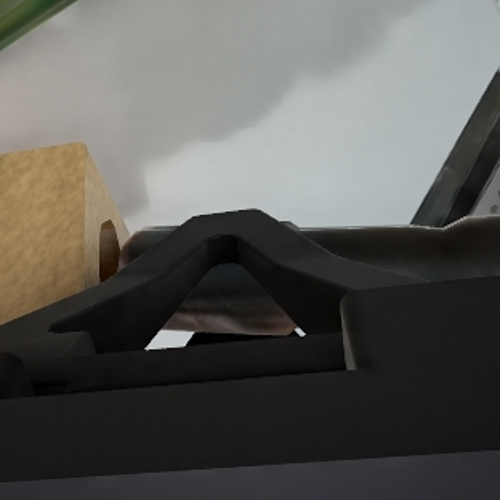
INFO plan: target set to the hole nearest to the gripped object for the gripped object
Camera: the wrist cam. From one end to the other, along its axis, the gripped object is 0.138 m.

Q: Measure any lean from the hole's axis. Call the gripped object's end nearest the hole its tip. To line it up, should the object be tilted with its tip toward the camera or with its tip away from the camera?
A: Tilt it 11.5° with its tip toward the camera.
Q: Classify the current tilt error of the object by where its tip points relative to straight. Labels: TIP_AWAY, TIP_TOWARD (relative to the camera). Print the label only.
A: TIP_AWAY
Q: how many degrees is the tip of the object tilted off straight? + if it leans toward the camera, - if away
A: -11.5°
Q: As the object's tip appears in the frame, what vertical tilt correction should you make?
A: Tip tilted down
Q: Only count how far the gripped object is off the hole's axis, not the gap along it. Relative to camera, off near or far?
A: Far
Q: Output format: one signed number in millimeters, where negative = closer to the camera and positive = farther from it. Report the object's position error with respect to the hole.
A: 4.2
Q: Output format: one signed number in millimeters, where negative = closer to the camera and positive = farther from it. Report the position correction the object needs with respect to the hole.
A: -4.2
